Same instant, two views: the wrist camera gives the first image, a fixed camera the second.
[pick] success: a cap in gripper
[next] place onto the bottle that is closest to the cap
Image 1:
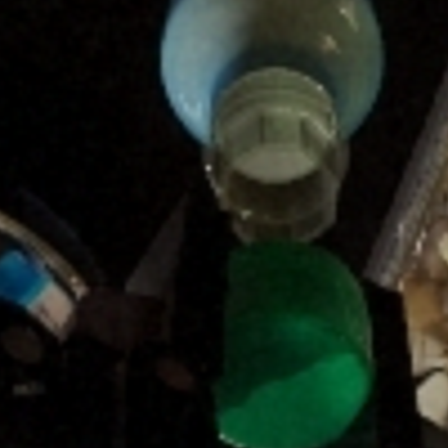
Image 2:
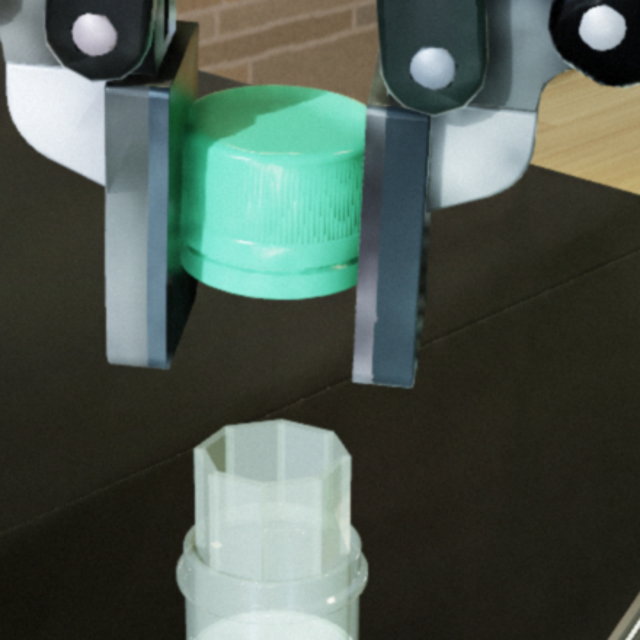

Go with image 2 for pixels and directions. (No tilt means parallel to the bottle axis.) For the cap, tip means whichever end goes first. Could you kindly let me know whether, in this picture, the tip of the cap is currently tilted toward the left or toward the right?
The tip is tilted toward the left.

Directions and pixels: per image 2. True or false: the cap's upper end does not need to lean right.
true

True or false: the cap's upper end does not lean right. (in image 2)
false

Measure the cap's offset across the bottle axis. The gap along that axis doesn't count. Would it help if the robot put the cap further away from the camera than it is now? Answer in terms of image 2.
Yes

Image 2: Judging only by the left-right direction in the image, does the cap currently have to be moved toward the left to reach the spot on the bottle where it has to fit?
Yes

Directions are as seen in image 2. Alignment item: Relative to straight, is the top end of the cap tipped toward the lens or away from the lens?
The top end is tipped 4° toward the lens.

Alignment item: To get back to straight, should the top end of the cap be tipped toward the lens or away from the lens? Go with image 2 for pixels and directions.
The top end should be tipped 4° away from the lens.

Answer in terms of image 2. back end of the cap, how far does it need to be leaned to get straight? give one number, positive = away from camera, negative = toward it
+4°
